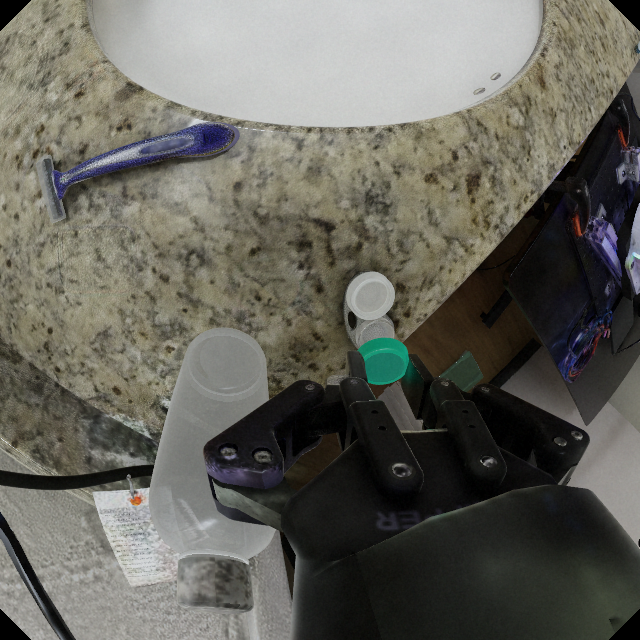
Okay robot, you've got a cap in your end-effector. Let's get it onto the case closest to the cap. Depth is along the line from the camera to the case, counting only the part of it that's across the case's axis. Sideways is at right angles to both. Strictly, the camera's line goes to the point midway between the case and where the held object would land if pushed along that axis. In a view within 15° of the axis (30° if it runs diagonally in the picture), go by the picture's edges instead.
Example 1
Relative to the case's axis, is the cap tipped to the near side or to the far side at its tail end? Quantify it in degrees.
far side, 0.3 degrees

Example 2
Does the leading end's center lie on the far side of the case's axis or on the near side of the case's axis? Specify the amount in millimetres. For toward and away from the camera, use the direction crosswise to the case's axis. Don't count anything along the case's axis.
near side, 13.9 mm

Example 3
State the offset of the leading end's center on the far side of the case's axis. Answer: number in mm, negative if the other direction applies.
-13.9

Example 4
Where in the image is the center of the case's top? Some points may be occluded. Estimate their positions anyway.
(376, 338)

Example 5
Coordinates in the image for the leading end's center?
(381, 357)

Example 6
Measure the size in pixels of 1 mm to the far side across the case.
1.1

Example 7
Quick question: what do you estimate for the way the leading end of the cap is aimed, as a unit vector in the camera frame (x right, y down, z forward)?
[0.04, -0.62, 0.79]

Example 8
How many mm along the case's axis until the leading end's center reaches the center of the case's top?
34.3 mm

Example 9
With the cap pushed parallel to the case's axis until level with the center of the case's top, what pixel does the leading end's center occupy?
(362, 328)

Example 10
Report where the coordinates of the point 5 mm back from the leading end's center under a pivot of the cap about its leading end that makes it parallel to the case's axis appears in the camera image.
(384, 362)

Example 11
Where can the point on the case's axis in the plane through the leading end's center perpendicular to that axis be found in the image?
(396, 367)
